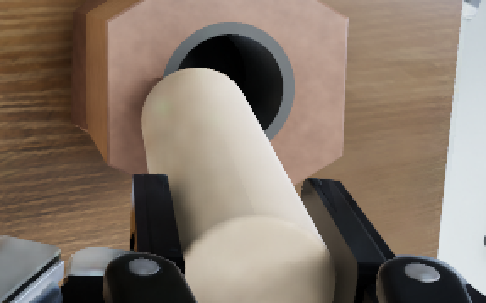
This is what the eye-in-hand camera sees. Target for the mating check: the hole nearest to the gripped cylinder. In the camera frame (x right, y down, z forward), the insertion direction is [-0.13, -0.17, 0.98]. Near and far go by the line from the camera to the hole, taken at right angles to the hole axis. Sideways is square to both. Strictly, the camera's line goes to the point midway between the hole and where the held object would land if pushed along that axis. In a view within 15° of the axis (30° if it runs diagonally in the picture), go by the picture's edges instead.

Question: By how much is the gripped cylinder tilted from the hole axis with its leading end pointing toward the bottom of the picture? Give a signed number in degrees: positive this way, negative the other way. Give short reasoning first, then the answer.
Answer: Leading end at (194, 118)
50 mm back along its center line: (220, 195)
If it were straight, that would be at (246, 154)
The difference has a component of 48.6 px toward the bottom of the picture
At about 4.61 px/mm, that's 48.6 / 4.61 = 10.5 mm
Its rear end leans asin(10.5 / 50) = 12° that way, so its leading end points toward the top of the picture
=> -12

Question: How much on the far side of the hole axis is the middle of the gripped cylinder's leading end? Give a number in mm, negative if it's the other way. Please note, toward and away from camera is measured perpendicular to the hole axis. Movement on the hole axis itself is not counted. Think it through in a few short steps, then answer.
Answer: Leading end at (194, 118), hole at (228, 90)
Gap along the axis ≈ 4.3 mm
Pushed straight in, it lands at (190, 115)
Its miss has a component of 19.9 px nearer to the camera
Scale that way ≈ 3.46 px/mm
Offset = 19.9 / 3.46 = 5.8 mm
=> -5.8
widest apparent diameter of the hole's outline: 114 px
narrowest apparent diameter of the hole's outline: 108 px
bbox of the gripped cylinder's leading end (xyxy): [141, 66, 247, 167]
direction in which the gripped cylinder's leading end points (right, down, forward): [-0.02, -0.35, 0.94]
